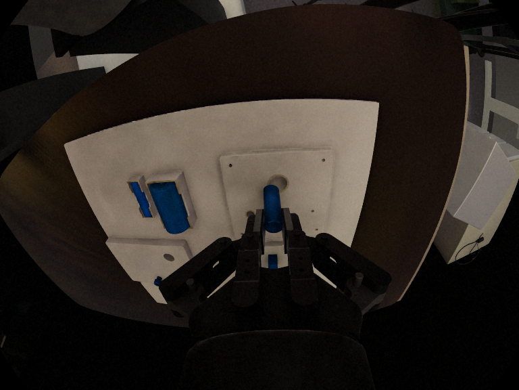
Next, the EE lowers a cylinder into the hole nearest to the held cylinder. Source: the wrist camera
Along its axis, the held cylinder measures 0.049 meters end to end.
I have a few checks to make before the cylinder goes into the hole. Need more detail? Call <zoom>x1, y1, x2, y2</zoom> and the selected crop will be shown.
<zoom>220, 150, 320, 250</zoom>
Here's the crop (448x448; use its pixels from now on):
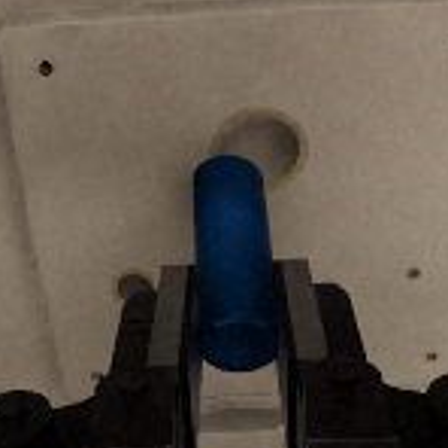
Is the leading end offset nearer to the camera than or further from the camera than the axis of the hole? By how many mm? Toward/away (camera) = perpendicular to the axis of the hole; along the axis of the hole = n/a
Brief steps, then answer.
Leading end at [227, 179], hole at [259, 150]
Gap along the axis ≈ 2.7 mm
Pushed straight in, it lands at [227, 173]
Its miss has a component of 19.8 px further from the camera
Scale that way ≈ 3.81 px/mm
Offset = 19.8 / 3.81 = 5.2 mm
Final answer: 5.2 mm further
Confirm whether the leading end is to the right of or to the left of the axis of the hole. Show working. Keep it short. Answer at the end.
Leading end at [227, 179], hole at [259, 150]
Gap along the axis ≈ 2.7 mm
Pushed straight in, it lands at [227, 173]
Its miss has a component of 33.2 px to the left
Scale that way ≈ 4.43 px/mm
Offset = 33.2 / 4.43 = 7.5 mm
Final answer: left
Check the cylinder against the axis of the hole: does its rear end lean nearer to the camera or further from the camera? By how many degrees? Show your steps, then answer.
Leading end at [227, 179]
30 mm back along its center line: [234, 275]
If it were straight, that would be at [231, 261]
The difference has a component of 15.3 px further from the camera
At about 3.98 px/mm, that's 15.3 / 3.98 = 3.8 mm
Its rear end leans asin(3.8 / 30) = 7° that way, so its leading end points nearer to the camera
Final answer: 7° further
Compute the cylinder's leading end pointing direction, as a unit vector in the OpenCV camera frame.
[-0.01, -0.66, 0.76]
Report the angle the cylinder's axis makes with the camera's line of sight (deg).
40
